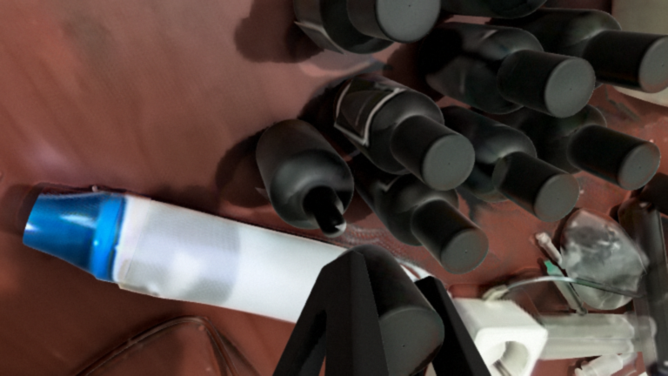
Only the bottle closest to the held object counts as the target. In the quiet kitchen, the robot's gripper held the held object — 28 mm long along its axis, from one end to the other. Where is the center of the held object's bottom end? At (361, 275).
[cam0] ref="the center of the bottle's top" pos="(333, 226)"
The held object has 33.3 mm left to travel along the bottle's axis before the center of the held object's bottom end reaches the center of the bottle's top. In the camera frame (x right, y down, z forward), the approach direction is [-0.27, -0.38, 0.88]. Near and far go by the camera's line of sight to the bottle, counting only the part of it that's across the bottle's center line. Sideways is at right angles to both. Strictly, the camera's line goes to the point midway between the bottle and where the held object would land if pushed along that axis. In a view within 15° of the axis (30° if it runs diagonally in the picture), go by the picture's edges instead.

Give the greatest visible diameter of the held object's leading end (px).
75 px

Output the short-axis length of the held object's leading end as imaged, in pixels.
59 px

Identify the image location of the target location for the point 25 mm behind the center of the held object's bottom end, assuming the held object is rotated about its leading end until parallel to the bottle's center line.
(396, 337)

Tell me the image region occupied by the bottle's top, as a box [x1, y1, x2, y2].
[321, 214, 346, 237]

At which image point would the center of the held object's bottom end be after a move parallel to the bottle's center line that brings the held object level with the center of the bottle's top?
(329, 221)

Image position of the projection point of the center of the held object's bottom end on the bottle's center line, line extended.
(365, 280)

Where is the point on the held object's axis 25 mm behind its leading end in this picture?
(397, 336)

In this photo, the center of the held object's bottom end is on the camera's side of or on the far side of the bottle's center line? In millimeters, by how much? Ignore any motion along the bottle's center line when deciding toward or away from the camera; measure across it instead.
Camera's side, 2.3 mm

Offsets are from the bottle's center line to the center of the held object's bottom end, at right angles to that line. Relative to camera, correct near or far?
Far
